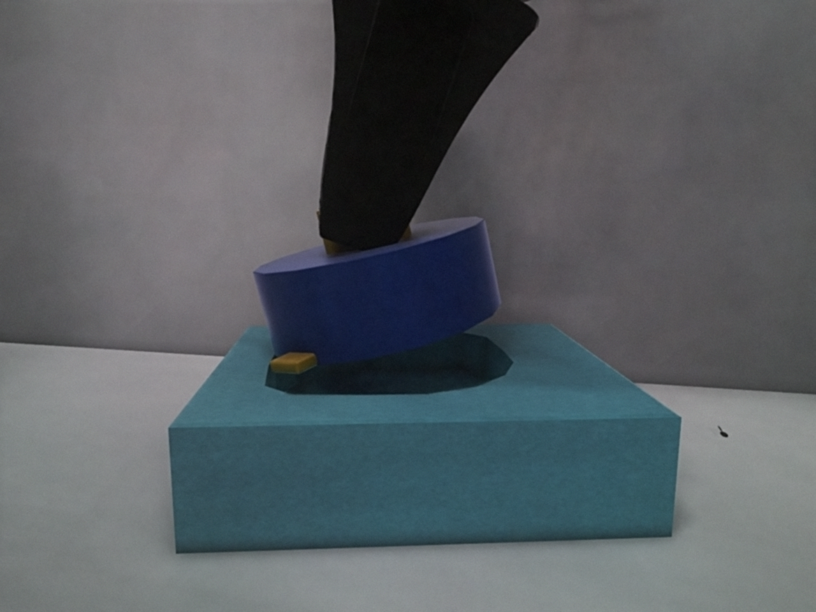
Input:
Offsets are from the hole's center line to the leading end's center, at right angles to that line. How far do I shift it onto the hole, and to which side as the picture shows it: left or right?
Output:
1.1 mm to the right
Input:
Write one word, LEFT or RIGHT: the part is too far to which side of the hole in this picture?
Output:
LEFT
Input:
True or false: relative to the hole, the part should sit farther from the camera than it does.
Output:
False
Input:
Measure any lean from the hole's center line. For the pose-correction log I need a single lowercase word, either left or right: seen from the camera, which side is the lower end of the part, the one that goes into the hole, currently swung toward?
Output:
right
